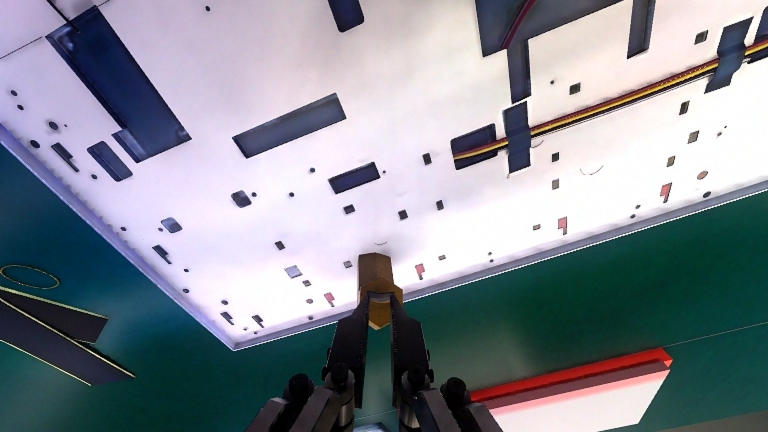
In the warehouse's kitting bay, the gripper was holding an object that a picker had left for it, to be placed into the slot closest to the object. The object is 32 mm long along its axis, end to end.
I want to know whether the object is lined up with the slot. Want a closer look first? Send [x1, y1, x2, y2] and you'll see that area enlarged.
[330, 250, 430, 350]
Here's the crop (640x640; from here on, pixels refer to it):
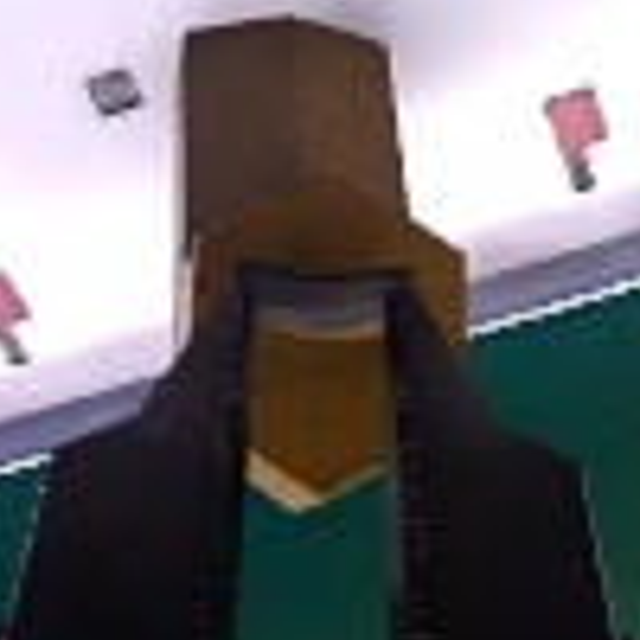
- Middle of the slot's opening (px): (329, 327)
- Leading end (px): (318, 325)
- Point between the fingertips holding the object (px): (321, 291)
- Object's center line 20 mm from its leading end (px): (322, 294)
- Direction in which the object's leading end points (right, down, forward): [-0.03, 0.43, 0.90]

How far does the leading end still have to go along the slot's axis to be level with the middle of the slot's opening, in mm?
Unclear when looking along the axis: roughly 0 to 16 mm. A side view would settle it.
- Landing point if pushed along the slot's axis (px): (315, 329)
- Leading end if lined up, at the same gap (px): (333, 323)

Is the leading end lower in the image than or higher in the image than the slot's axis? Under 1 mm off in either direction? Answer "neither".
neither

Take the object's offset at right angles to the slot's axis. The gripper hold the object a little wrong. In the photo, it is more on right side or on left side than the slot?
Left side

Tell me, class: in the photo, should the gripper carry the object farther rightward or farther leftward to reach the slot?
It should carry it farther rightward.

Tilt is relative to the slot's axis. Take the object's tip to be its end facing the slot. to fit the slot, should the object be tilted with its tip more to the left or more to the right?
left

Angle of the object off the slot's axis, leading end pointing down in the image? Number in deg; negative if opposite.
0
